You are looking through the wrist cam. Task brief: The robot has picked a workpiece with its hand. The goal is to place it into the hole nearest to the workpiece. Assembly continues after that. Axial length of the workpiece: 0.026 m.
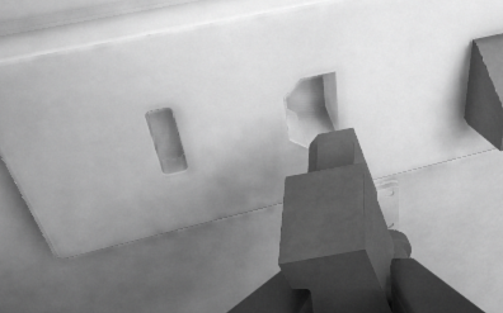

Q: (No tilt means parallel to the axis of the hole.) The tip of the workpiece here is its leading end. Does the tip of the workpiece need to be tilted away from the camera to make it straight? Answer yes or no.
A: no

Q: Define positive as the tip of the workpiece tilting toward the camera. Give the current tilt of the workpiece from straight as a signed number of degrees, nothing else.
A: -3.9

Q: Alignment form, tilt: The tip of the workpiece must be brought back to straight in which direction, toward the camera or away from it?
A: The tip must be brought back 3.9° toward the camera.

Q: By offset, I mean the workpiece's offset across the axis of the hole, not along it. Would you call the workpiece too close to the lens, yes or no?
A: Yes

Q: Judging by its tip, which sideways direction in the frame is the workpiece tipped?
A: Right

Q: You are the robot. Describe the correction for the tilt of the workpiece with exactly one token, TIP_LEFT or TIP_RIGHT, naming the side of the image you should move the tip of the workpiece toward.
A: TIP_LEFT
